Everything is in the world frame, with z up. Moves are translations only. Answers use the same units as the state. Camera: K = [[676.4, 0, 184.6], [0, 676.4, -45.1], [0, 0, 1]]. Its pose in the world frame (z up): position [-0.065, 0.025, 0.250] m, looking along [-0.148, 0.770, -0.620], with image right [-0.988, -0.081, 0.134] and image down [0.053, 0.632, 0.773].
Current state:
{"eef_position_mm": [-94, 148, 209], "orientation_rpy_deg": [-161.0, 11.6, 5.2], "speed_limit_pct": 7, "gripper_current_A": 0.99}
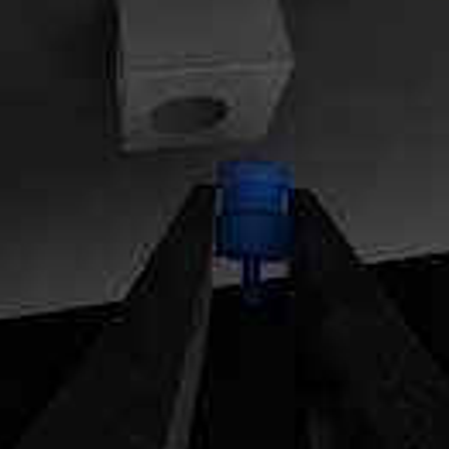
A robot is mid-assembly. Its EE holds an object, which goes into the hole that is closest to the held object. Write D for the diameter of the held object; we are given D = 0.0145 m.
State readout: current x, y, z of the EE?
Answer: [-94, 148, 209]
